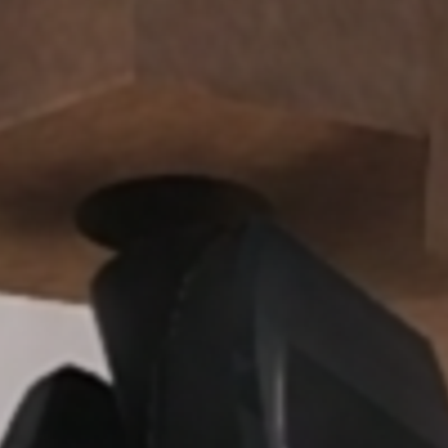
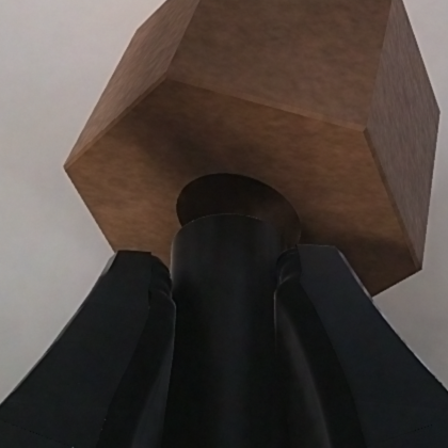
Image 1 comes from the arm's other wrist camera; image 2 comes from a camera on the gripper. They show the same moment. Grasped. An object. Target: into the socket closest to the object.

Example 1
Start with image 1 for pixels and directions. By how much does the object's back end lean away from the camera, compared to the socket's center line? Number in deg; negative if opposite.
-4
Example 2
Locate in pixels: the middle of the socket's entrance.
(174, 218)
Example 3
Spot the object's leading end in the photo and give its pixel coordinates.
(174, 269)
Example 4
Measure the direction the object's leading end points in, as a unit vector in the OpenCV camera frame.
[-0.30, -0.82, 0.49]
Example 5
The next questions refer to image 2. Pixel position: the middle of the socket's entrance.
(237, 220)
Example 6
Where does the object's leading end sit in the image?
(229, 245)
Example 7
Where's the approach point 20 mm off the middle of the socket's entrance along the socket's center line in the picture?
(197, 347)
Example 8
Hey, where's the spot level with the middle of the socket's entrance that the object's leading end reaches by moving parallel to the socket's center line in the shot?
(237, 219)
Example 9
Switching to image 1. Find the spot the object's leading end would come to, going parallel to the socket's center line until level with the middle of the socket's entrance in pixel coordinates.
(173, 218)
